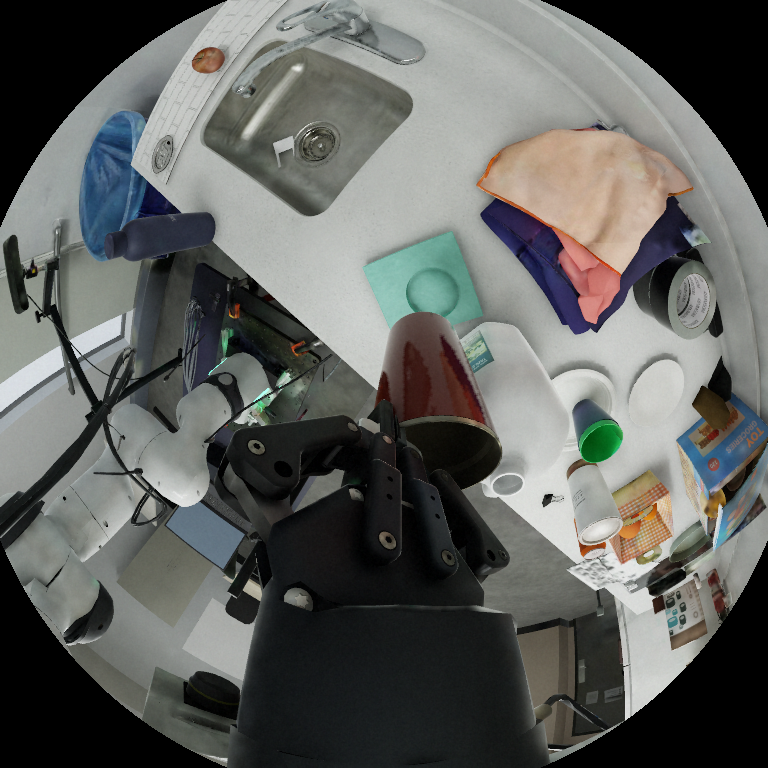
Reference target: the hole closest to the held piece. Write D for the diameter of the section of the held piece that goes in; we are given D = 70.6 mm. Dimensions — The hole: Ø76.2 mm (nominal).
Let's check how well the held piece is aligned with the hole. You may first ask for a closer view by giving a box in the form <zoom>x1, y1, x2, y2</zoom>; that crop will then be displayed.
<zoom>320, 240, 620, 540</zoom>
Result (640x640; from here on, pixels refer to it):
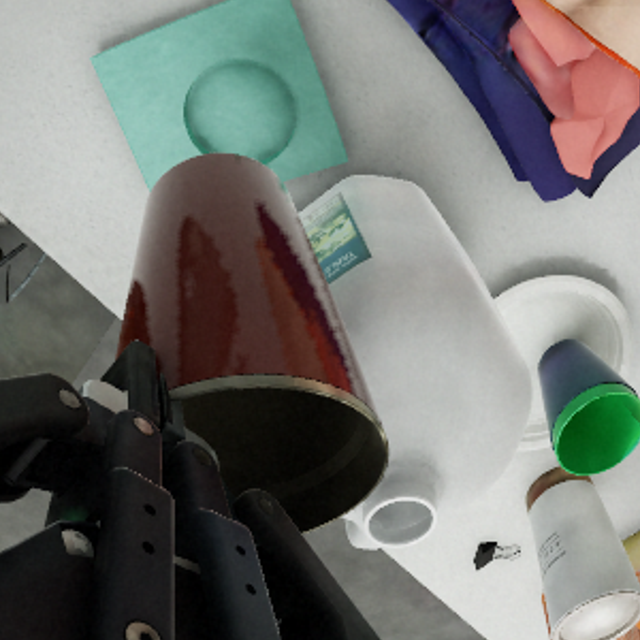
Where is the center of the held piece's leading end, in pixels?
(218, 216)
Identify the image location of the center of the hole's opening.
(239, 114)
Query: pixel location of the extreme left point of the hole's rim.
(183, 110)
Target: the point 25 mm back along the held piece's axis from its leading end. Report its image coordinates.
(222, 248)
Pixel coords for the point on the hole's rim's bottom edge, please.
(236, 169)
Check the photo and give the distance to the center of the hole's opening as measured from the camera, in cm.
41.5 cm
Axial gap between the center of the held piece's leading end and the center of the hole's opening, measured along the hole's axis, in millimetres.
Unclear from nearly end-on: probably 109 to 151 mm. A side view would settle it.
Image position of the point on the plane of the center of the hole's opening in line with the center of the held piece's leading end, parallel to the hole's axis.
(243, 146)
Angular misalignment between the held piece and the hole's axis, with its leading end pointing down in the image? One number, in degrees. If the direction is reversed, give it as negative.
-12.5
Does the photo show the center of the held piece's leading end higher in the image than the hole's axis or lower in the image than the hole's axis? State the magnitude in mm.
21.4 mm lower
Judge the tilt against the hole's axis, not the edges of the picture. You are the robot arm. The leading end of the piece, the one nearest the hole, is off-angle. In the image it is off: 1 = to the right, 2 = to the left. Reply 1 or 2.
2
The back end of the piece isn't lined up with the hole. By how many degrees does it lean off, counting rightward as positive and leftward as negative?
+11.0°
